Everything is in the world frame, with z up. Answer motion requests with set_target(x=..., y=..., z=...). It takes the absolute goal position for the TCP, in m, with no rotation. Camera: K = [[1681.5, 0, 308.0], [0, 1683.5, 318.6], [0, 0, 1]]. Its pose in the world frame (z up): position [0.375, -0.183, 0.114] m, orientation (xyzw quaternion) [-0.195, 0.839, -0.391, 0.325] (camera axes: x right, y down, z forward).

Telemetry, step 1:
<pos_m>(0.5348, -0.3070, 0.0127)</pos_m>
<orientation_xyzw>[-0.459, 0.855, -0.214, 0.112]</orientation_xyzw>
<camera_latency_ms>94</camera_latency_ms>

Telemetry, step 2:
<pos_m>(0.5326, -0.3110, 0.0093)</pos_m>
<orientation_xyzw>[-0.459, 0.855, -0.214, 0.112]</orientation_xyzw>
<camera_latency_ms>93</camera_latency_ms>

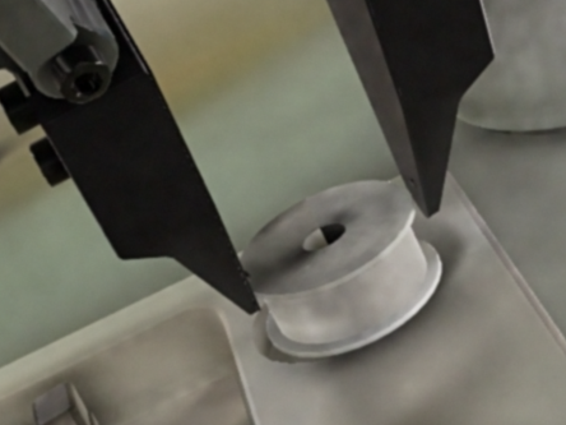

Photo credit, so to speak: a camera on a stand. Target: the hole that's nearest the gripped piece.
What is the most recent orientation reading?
[-0.459, 0.855, -0.214, 0.112]
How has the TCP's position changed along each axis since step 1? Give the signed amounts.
(-0.0022, -0.0040, -0.0034)
